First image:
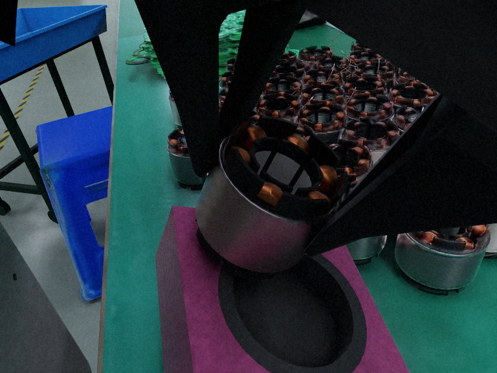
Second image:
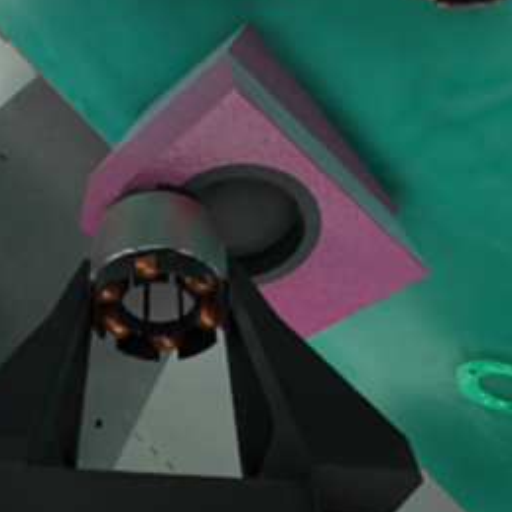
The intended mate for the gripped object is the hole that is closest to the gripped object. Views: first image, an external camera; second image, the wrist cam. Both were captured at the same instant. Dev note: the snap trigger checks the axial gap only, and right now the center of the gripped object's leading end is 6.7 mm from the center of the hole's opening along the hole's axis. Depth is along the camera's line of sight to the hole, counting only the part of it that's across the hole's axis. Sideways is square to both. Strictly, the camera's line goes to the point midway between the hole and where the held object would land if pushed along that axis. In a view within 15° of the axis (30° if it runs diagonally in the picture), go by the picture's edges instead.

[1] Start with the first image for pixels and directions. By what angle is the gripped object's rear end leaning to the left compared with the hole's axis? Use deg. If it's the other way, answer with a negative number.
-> -1
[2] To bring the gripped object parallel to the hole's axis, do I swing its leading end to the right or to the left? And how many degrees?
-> 1° right
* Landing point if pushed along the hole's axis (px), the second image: (158, 217)
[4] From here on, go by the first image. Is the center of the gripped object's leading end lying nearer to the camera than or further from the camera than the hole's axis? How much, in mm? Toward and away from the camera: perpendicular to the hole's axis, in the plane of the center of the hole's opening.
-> 7 mm further
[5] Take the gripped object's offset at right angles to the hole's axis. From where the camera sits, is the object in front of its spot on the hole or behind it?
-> behind
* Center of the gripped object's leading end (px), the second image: (158, 228)
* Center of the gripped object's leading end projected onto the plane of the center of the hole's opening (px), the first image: (240, 244)
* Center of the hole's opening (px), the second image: (237, 231)
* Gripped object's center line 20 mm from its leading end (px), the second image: (158, 268)
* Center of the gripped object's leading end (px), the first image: (246, 233)
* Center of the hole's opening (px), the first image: (294, 299)
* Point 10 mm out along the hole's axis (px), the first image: (307, 285)
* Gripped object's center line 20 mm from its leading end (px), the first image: (266, 199)
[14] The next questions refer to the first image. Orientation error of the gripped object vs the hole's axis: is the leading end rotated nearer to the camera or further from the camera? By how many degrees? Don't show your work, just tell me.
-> 1° further
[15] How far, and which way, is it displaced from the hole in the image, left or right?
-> 29 mm left
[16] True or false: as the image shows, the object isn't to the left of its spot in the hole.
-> False
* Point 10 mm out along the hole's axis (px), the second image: (240, 249)
